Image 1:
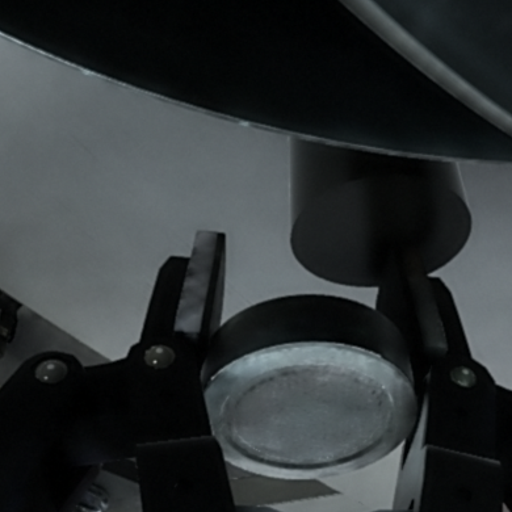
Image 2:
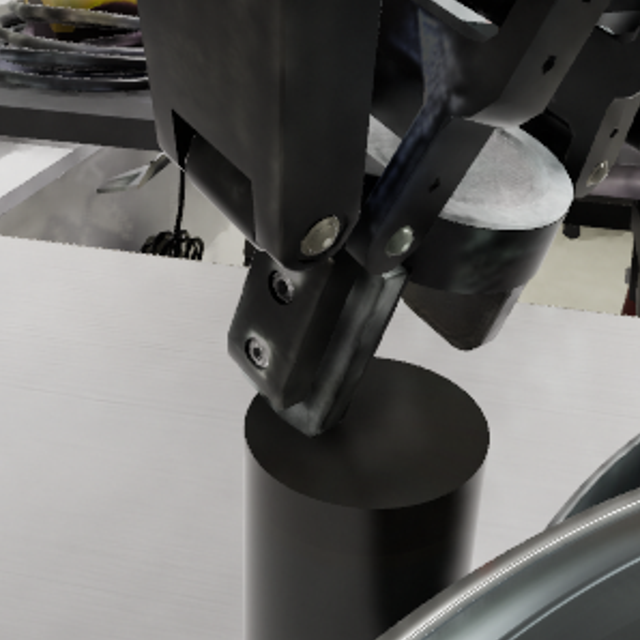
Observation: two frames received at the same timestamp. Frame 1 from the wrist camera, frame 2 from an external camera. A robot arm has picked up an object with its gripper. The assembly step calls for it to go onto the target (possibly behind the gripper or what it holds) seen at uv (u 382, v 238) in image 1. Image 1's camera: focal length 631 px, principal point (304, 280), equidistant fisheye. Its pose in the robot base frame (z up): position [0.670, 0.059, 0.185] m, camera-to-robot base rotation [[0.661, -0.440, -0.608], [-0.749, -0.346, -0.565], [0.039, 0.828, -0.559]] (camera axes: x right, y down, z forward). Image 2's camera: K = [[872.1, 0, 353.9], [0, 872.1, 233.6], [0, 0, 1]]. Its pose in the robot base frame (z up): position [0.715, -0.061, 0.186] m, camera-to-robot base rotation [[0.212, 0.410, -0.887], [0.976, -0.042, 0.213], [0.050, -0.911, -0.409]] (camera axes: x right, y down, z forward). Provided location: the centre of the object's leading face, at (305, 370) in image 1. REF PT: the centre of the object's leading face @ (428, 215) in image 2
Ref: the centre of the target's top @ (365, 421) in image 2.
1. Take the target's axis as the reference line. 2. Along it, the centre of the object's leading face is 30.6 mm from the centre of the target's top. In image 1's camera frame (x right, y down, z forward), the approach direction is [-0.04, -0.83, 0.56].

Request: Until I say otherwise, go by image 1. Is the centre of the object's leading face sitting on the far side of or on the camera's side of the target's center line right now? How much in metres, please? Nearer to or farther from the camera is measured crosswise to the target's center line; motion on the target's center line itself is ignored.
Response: 0.000 m
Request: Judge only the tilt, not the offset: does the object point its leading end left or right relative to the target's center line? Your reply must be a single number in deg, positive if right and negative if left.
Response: -1.4
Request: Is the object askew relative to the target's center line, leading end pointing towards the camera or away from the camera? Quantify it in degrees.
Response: 15.4 degrees away
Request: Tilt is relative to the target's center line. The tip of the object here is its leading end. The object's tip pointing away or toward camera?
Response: away
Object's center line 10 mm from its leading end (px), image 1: (307, 410)
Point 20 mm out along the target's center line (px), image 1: (392, 315)
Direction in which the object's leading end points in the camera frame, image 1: [-0.04, -0.65, 0.76]
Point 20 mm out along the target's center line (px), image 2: (372, 315)
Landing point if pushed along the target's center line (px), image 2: (414, 370)
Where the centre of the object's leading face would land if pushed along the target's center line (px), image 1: (300, 246)
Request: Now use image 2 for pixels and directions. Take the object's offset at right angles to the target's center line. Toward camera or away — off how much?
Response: 17 mm away from the camera.
